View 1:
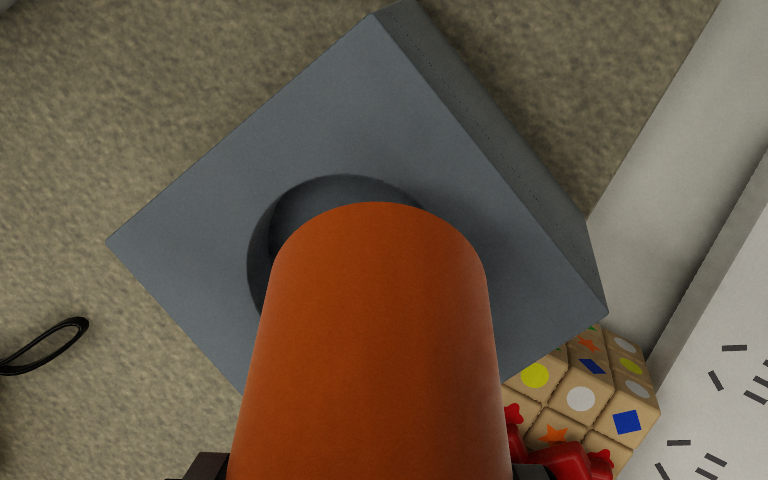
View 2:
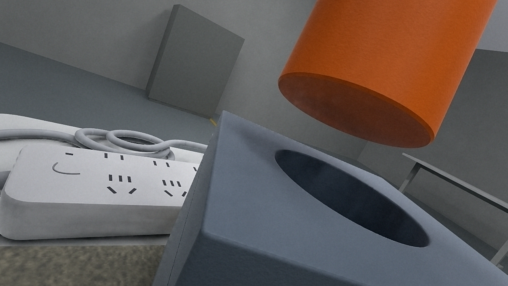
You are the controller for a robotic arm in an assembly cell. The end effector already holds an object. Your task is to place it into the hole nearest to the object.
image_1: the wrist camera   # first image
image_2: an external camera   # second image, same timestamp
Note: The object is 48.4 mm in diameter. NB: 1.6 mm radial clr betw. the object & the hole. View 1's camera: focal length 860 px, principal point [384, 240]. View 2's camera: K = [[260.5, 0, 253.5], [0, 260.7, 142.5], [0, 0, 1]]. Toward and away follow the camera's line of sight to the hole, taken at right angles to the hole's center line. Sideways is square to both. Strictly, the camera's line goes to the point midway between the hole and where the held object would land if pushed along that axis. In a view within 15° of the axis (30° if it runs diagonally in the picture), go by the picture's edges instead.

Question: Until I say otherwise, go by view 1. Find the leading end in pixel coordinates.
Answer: [378, 293]
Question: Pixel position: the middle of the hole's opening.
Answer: [348, 277]
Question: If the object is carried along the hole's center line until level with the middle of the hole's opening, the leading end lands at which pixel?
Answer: [390, 260]
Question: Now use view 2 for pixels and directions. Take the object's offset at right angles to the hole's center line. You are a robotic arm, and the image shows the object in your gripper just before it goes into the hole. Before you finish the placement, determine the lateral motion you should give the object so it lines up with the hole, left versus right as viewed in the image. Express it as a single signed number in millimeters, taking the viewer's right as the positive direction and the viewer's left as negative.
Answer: +11.2 mm
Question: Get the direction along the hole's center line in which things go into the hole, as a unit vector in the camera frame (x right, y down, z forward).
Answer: [-0.41, 0.88, 0.24]
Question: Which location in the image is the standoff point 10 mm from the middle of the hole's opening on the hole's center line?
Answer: [361, 162]
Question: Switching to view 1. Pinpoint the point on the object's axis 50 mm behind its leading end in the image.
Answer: [370, 465]
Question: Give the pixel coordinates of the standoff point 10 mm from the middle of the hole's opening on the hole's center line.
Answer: [341, 292]
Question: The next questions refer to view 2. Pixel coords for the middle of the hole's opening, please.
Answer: [346, 188]
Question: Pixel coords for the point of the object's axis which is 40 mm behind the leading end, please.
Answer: [398, 4]
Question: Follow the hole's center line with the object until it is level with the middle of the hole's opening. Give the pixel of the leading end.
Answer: [314, 172]
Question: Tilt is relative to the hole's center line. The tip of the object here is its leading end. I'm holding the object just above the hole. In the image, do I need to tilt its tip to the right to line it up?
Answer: No
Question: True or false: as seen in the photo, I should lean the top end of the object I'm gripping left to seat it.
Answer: False
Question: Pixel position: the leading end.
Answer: [345, 115]
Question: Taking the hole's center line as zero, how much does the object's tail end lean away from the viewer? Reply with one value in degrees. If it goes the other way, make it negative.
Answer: +16
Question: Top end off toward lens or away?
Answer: away
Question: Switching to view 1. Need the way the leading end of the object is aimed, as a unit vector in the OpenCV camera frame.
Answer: [0.02, -0.55, 0.84]
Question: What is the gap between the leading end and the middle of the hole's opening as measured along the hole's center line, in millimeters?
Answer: 21.3 mm
